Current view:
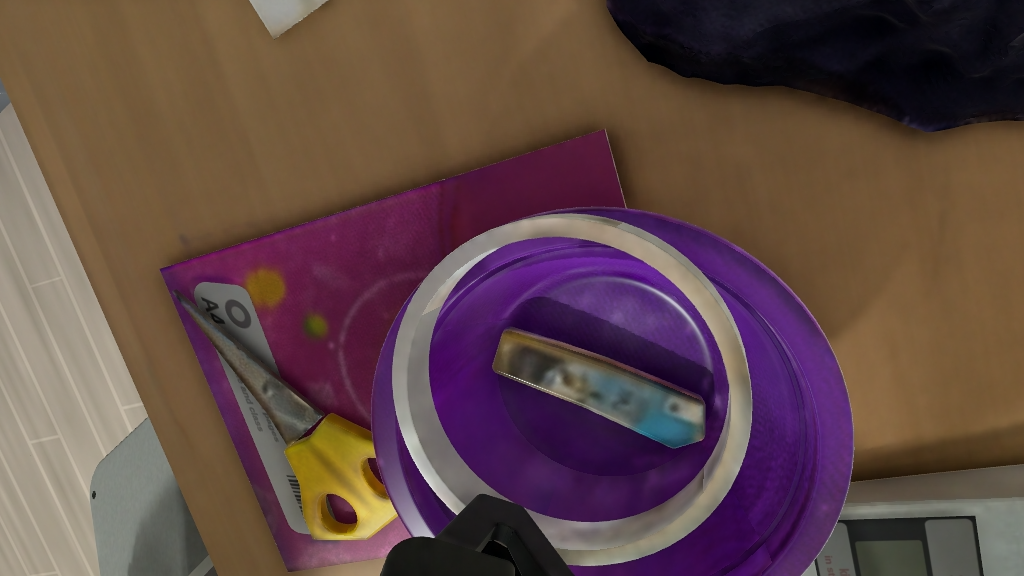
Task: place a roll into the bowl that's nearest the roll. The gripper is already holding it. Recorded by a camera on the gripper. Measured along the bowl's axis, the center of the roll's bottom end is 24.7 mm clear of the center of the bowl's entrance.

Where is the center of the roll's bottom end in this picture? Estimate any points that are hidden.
(568, 382)

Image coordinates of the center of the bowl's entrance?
(594, 450)

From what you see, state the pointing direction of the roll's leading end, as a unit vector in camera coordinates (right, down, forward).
[0.30, -0.18, 0.94]

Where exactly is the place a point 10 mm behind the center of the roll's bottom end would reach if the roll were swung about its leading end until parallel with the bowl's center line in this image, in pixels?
(564, 397)

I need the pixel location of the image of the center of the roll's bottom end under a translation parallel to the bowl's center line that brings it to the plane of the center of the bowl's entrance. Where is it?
(576, 351)

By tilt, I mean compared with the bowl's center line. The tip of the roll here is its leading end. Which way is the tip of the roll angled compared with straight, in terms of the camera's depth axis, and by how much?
Away from the camera, 3°

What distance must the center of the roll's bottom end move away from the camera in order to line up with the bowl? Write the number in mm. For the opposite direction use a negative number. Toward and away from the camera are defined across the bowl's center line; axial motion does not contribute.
33

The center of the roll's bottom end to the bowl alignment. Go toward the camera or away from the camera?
Away

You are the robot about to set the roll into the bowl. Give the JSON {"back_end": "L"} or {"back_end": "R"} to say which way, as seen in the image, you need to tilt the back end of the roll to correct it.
{"back_end": "R"}

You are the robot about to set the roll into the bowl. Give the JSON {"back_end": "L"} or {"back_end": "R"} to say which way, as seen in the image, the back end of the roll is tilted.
{"back_end": "L"}
